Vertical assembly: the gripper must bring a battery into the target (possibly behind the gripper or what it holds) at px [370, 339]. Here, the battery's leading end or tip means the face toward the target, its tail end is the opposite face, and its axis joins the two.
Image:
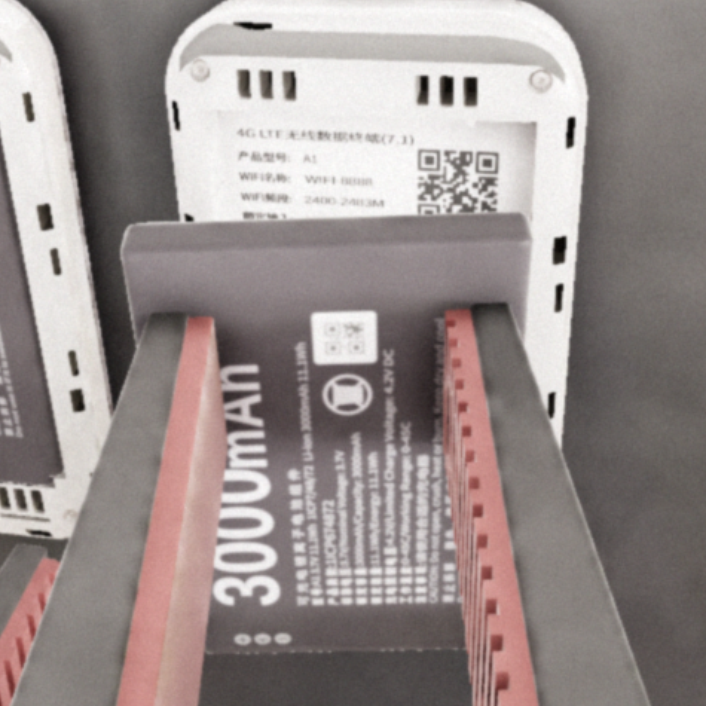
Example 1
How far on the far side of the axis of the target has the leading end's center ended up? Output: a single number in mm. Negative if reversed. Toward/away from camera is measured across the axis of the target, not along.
-2.8
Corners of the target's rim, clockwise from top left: (200, 105), (540, 118), (516, 538), (239, 509)
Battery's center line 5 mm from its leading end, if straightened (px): (328, 466)
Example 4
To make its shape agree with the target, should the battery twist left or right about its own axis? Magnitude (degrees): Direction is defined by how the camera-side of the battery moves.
Left, 1 deg
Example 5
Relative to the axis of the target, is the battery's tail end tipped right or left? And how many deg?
Right, 12 deg
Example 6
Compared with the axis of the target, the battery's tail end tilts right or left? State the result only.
Right
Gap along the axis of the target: 31.5 mm
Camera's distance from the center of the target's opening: 19.8 cm
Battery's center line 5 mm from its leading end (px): (336, 469)
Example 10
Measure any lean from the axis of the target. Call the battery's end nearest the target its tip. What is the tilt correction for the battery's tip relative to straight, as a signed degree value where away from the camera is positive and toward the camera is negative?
+3°
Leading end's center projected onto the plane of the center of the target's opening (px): (372, 324)
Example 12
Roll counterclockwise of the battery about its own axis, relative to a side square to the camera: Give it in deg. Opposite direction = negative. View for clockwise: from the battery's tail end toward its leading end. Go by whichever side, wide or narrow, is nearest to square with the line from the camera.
1
